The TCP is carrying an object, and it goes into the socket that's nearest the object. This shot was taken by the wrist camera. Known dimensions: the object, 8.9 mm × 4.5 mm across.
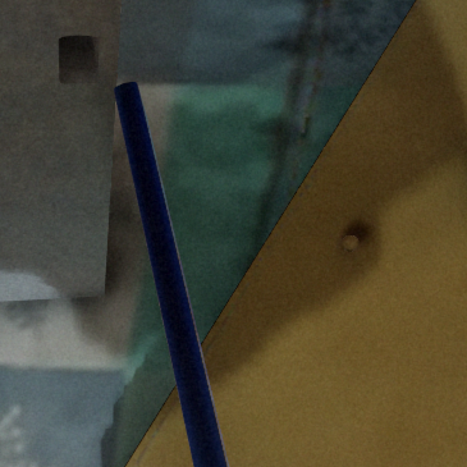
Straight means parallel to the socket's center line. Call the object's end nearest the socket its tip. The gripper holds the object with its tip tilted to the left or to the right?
The tip is tilted to the left.
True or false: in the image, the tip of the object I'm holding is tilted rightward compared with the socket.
False
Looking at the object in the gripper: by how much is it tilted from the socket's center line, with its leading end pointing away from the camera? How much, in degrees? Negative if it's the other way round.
10
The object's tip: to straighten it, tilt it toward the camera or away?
Toward, by 10°.
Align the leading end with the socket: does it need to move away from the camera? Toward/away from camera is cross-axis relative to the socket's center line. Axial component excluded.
no
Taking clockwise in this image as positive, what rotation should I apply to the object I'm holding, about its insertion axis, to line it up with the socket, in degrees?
+16°
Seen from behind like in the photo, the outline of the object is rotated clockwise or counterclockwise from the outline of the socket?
counterclockwise
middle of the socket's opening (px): [78, 60]
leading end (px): [130, 102]
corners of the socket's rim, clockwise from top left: [58, 35], [99, 35], [98, 83], [59, 83]
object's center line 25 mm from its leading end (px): [152, 200]
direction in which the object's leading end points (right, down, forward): [-0.19, -0.86, 0.47]
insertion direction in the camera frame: [-0.13, -0.94, 0.31]
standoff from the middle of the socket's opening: 0.61 cm
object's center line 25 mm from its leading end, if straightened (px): [145, 218]
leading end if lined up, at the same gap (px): [82, 87]
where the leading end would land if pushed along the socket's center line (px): [126, 75]
